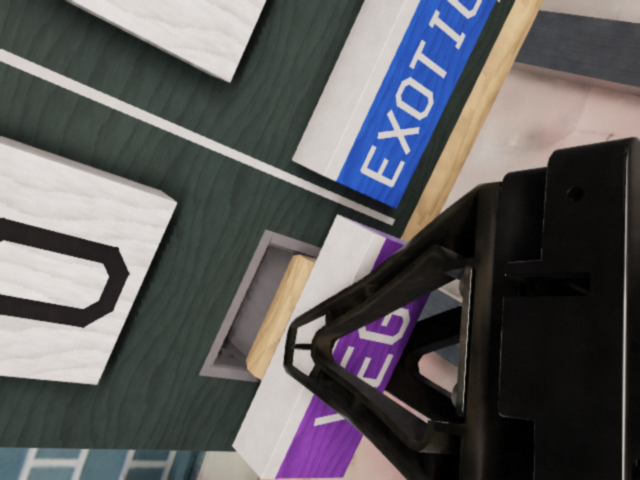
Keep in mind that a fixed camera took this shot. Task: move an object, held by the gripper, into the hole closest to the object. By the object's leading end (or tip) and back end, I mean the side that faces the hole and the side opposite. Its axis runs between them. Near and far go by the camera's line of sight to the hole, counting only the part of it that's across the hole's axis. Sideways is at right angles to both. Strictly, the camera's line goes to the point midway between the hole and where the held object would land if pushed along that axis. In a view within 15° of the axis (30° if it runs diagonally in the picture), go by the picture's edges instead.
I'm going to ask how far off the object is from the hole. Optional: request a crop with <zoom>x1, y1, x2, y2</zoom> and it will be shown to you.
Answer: <zoom>150, 160, 400, 410</zoom>
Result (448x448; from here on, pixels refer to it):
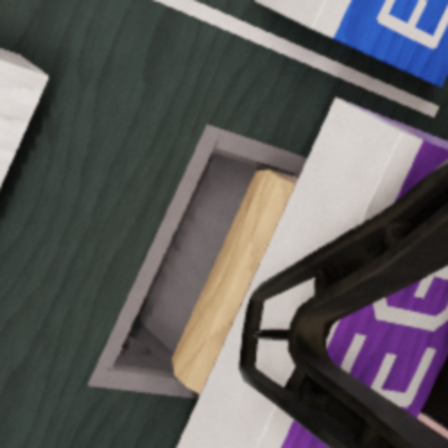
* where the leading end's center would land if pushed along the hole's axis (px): [237, 266]
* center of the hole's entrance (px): [206, 269]
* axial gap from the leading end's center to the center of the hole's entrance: 2 mm
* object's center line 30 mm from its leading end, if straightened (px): [348, 353]
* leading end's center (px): [244, 272]
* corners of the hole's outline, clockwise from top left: [213, 150], [295, 176], [199, 378], [113, 367]
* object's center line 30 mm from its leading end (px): [348, 350]
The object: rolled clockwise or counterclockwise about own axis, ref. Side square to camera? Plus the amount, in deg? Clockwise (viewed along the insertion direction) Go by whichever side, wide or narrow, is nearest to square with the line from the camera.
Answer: counterclockwise, 18 deg
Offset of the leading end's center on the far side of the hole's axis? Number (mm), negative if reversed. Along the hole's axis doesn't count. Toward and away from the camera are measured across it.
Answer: 6
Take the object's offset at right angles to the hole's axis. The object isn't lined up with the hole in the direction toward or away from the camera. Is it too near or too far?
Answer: Too far
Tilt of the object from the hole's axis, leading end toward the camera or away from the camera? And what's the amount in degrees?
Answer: away, 1 deg
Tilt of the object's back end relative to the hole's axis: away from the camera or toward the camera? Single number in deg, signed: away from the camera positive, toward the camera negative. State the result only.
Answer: -1
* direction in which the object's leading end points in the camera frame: [-0.60, -0.35, 0.72]
